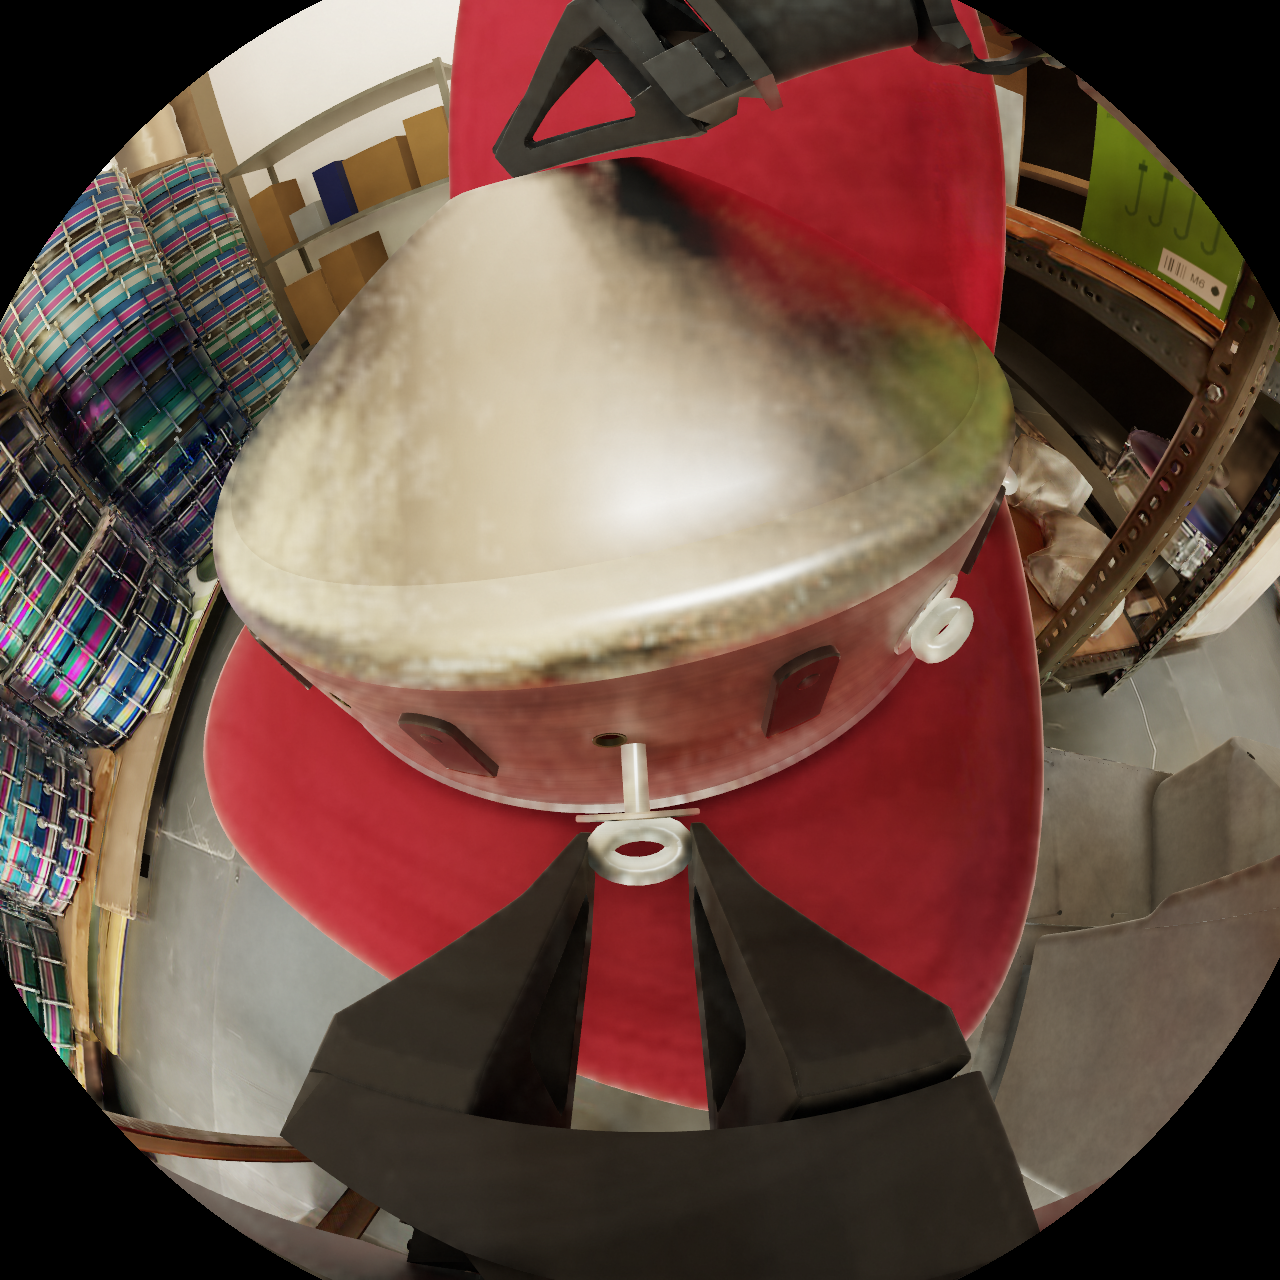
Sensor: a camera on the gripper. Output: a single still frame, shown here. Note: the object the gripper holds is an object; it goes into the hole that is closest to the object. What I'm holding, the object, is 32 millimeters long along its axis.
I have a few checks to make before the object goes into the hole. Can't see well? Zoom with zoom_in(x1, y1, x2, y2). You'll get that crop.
zoom_in(520, 700, 710, 890)
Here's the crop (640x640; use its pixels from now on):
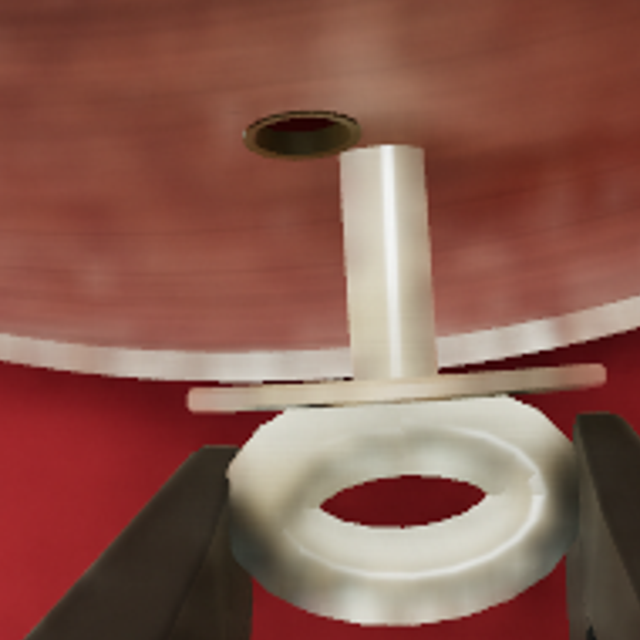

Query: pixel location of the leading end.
(381, 152)

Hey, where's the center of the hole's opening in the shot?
(302, 138)

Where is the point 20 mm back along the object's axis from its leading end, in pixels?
(400, 451)

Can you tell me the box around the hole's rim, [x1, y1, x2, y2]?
[255, 120, 349, 156]

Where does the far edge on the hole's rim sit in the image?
(304, 156)

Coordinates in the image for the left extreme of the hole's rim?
(255, 142)

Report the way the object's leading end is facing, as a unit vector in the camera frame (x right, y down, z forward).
[-0.06, -0.94, 0.34]

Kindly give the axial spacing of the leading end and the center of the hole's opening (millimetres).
1

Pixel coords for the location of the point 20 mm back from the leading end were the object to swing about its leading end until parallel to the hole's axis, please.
(407, 444)

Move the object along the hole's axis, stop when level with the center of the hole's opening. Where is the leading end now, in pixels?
(379, 136)

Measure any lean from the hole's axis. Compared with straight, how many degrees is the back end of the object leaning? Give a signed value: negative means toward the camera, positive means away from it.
+14.0°

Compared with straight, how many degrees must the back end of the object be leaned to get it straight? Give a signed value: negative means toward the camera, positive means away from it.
-14.0°

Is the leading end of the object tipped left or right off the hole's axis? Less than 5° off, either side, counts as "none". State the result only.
none

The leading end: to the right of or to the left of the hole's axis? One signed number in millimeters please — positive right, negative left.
+5

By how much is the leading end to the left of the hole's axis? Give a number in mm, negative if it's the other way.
-5
